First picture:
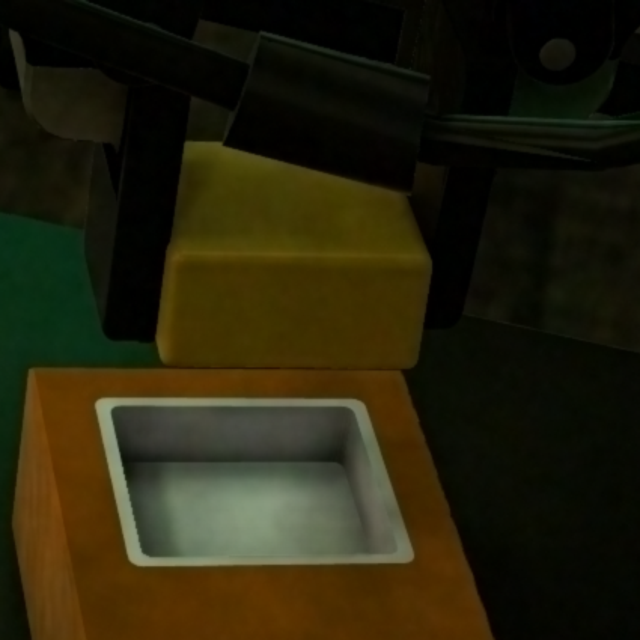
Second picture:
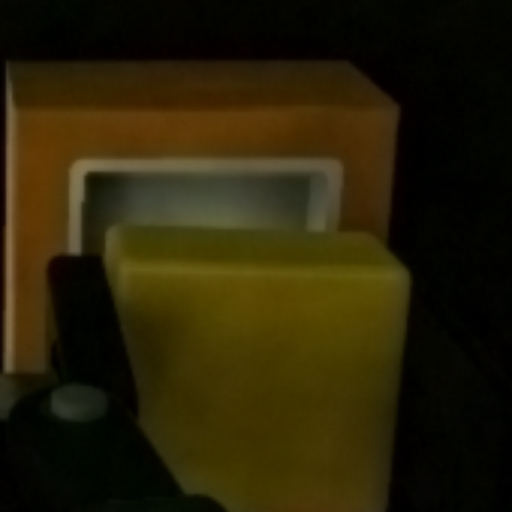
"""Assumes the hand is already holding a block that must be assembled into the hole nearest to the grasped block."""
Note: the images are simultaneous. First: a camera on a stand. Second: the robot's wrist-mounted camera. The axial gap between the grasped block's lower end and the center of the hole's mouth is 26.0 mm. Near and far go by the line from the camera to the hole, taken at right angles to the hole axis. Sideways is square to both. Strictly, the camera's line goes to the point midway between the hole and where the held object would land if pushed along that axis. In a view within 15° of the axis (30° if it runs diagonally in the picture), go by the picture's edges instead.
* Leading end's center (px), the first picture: [272, 308]
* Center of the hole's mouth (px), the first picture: [252, 478]
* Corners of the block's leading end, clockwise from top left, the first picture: [131, 246], [374, 251], [418, 373], [160, 371]
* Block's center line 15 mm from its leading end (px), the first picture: [285, 204]
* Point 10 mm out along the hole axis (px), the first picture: [262, 417]
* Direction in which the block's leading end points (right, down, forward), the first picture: [-0.14, 0.83, 0.53]
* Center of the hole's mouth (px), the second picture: [200, 278]
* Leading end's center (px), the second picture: [231, 344]
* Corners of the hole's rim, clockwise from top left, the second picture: [83, 170], [329, 170], [312, 380], [78, 380]
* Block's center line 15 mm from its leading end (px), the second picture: [254, 392]
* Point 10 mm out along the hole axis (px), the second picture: [213, 306]
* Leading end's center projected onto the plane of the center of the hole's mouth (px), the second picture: [196, 266]
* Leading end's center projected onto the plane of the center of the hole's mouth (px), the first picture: [245, 470]
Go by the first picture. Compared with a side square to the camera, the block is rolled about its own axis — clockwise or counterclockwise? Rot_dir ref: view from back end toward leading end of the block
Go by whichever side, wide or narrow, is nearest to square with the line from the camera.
Counterclockwise
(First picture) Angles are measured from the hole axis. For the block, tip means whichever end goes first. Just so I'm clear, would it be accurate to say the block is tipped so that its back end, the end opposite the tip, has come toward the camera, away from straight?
No
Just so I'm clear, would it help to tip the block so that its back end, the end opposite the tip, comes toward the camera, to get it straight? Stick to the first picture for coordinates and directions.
Yes
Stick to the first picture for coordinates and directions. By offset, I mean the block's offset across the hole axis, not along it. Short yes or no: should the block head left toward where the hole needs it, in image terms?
No
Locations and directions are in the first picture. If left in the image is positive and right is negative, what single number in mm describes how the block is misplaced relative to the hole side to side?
+1.1 mm
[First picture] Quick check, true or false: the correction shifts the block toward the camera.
True
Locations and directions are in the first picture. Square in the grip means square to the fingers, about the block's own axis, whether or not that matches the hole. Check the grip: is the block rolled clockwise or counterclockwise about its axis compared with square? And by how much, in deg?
Clockwise, 1°
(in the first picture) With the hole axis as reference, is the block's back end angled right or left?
Left
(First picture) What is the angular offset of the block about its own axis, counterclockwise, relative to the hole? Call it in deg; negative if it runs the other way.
-2
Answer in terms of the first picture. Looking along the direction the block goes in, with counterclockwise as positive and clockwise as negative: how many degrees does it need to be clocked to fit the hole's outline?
2°
